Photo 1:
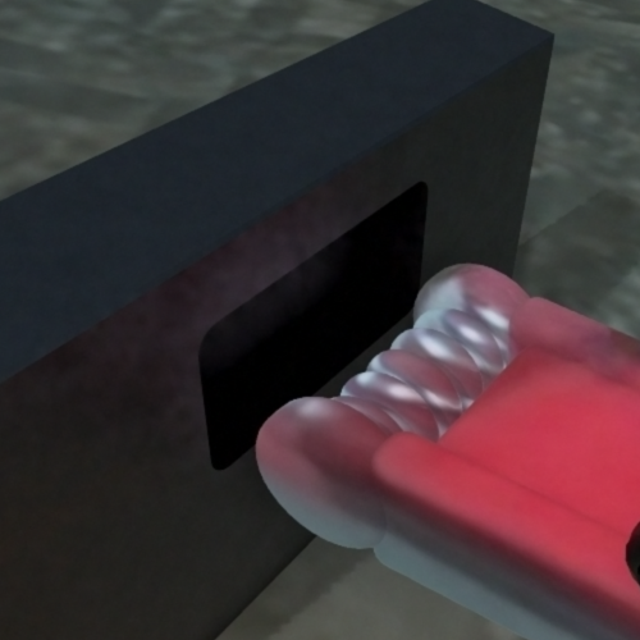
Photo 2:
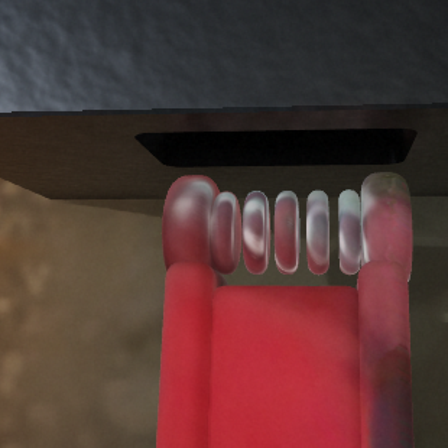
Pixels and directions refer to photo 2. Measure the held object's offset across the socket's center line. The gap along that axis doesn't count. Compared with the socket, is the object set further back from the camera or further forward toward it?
Further back
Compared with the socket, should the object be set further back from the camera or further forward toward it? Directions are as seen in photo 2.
Further forward
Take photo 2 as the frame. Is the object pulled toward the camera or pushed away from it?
pushed
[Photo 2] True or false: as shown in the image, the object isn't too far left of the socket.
True
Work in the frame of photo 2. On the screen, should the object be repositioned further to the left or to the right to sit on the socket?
It should be repositioned further to the left.
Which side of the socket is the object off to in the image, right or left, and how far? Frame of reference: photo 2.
Right, 2.0 mm
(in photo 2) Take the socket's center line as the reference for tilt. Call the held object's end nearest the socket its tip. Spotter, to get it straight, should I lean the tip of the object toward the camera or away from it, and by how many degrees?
Toward the camera, 4°
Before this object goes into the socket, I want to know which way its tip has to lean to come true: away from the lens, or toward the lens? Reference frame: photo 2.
Toward the lens
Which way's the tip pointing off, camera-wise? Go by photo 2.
Away from the camera.
